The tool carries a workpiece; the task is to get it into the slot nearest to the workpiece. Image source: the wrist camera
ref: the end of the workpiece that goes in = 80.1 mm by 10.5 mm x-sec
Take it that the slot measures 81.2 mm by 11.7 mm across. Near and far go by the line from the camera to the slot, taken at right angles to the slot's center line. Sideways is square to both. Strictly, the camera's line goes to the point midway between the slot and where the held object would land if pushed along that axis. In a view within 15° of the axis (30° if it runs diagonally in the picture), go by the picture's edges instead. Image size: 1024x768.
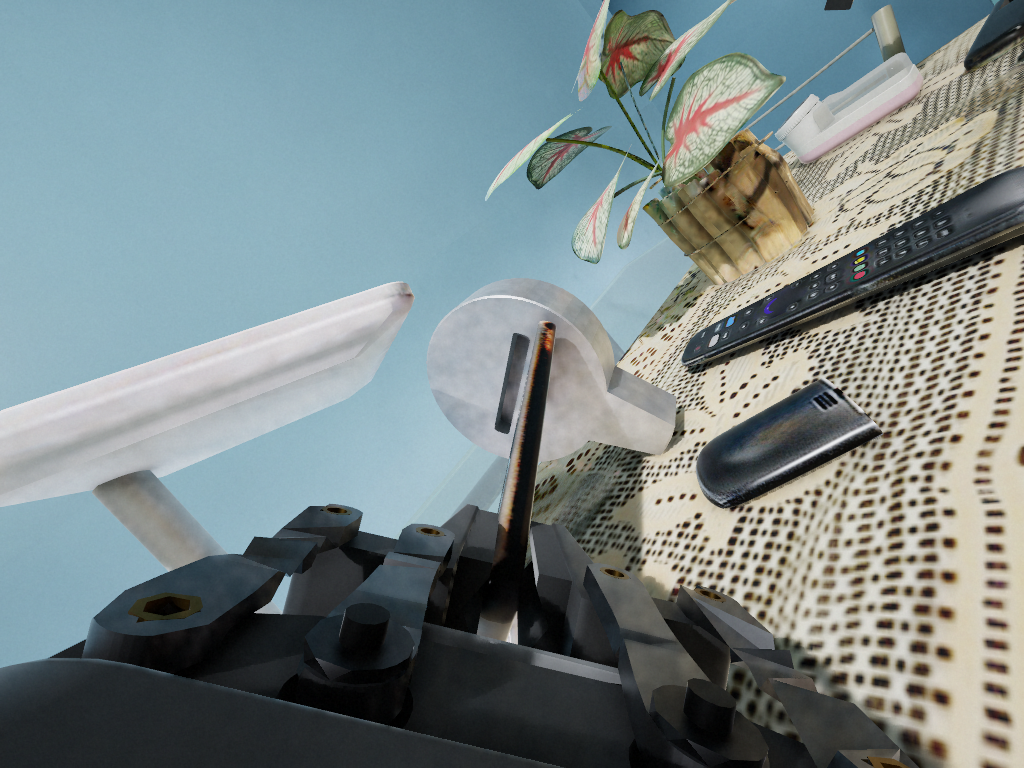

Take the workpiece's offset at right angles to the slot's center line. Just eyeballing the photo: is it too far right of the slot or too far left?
It's too far right.

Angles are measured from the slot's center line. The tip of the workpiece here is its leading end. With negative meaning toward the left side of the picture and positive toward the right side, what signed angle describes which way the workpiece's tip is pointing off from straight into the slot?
-12°

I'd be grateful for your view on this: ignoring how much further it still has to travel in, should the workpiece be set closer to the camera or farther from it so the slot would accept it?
farther
